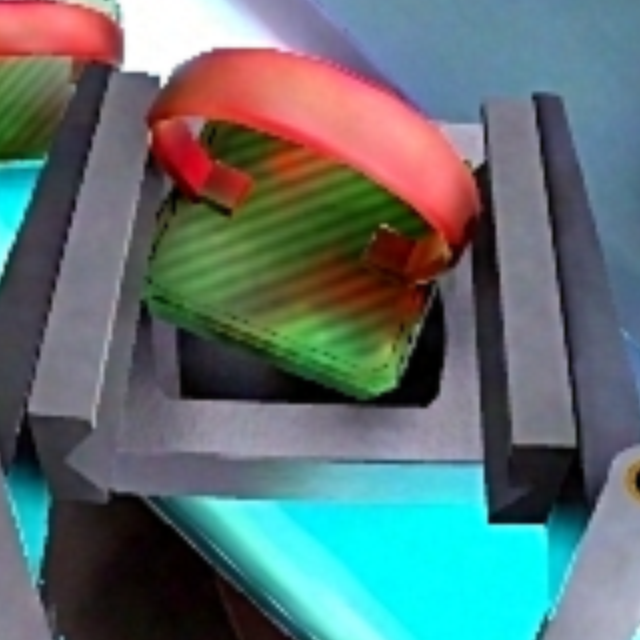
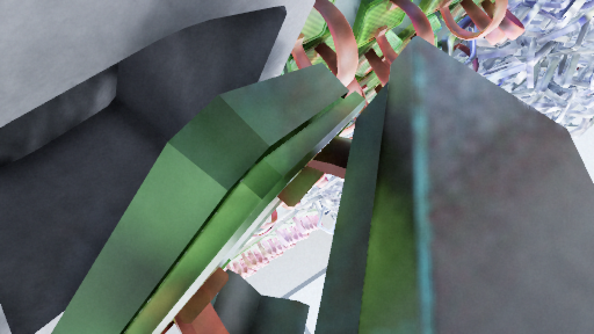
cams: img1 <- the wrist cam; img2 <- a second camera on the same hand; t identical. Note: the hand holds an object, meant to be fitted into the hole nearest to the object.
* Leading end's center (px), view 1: [304, 247]
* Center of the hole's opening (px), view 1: [302, 278]
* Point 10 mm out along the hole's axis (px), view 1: [299, 256]
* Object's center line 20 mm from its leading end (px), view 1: [307, 194]
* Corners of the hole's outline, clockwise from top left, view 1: [164, 157], [456, 166], [455, 408], [139, 396]
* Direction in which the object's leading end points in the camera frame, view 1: [-0.11, 0.43, 0.89]
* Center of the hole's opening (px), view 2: [151, 179]
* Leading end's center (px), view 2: [195, 193]
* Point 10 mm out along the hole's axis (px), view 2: [204, 224]
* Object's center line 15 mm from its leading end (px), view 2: [272, 262]
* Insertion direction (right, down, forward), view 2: [-0.77, -0.63, 0.11]
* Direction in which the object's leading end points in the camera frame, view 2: [-0.75, -0.66, 0.04]
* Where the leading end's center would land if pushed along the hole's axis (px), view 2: [167, 169]
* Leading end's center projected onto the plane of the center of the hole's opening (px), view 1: [306, 260]

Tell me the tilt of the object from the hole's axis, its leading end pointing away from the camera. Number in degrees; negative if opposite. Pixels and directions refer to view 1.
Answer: -1

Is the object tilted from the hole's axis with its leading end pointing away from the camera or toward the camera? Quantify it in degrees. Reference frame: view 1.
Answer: 1 deg toward

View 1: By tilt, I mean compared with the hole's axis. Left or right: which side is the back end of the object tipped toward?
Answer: Right

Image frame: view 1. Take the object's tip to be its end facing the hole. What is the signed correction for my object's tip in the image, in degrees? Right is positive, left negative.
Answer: 4°

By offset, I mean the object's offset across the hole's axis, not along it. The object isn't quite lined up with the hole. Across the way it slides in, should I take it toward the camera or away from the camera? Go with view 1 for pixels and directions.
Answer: toward

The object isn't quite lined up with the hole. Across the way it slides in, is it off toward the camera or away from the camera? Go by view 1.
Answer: away

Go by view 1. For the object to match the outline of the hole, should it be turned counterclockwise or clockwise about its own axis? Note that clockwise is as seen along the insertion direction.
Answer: Counterclockwise

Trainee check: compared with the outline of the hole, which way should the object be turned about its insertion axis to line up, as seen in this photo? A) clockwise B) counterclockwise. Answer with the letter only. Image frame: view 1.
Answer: B

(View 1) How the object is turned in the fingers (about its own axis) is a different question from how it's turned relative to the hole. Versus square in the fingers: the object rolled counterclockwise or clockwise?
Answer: Clockwise

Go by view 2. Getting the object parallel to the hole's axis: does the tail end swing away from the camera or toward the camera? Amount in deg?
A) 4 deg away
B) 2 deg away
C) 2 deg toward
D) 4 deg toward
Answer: D

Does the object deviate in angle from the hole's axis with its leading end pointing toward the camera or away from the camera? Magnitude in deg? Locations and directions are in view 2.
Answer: 4 deg toward
